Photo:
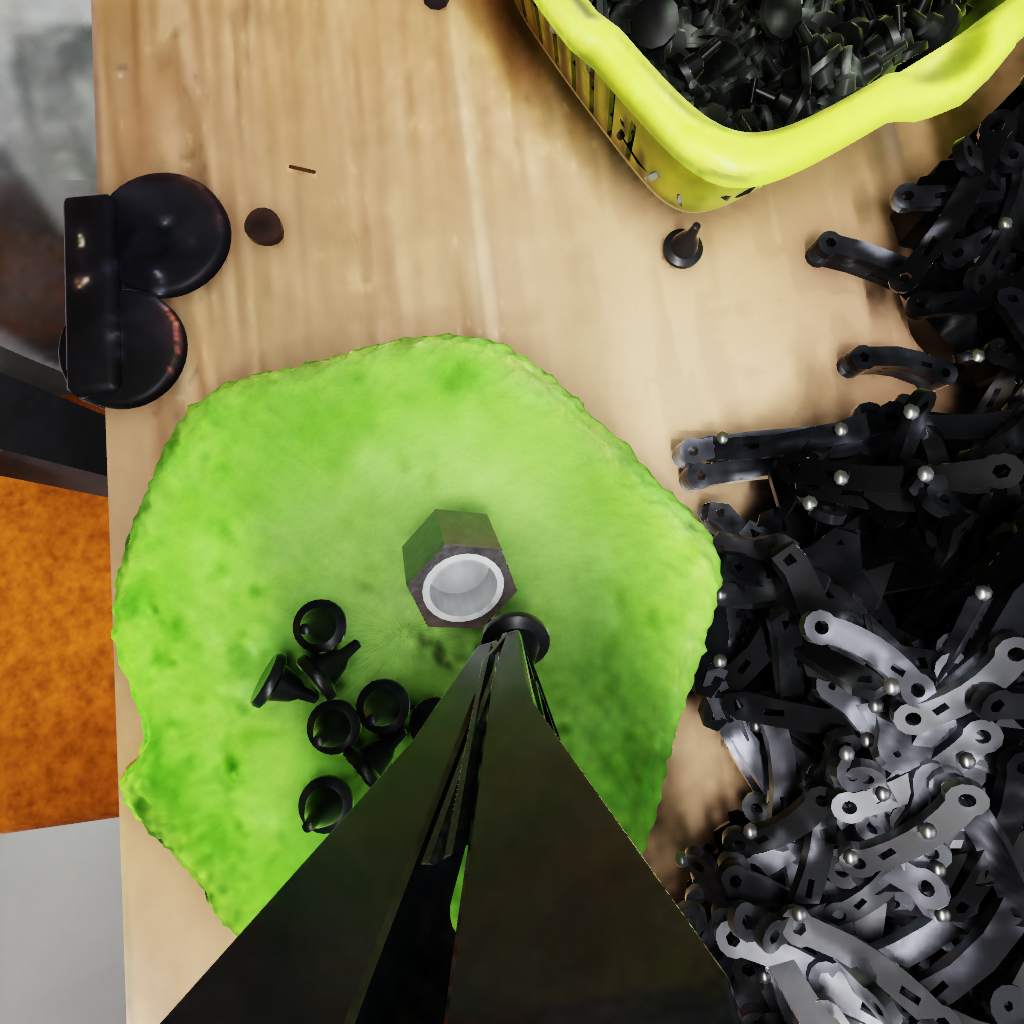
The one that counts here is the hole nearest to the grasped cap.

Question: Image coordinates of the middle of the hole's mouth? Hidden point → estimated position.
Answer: [463, 588]

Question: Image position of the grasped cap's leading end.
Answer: [515, 635]

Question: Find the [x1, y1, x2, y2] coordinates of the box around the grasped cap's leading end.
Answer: [481, 608, 548, 661]

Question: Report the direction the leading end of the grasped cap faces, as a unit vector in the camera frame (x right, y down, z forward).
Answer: [-0.05, -0.47, 0.88]

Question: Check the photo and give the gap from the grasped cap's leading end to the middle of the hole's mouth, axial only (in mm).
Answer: 17

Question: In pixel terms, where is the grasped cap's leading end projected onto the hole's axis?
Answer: [475, 632]

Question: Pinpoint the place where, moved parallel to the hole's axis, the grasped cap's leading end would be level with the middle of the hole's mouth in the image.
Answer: [499, 592]

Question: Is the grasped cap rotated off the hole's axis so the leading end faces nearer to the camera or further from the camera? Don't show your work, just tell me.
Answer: Further

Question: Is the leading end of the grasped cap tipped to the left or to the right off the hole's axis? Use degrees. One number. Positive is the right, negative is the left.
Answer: 10

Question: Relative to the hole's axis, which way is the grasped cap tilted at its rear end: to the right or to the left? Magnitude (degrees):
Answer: 10 degrees left

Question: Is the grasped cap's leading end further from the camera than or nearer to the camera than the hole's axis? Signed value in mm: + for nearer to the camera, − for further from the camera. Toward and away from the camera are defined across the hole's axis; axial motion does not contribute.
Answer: -5
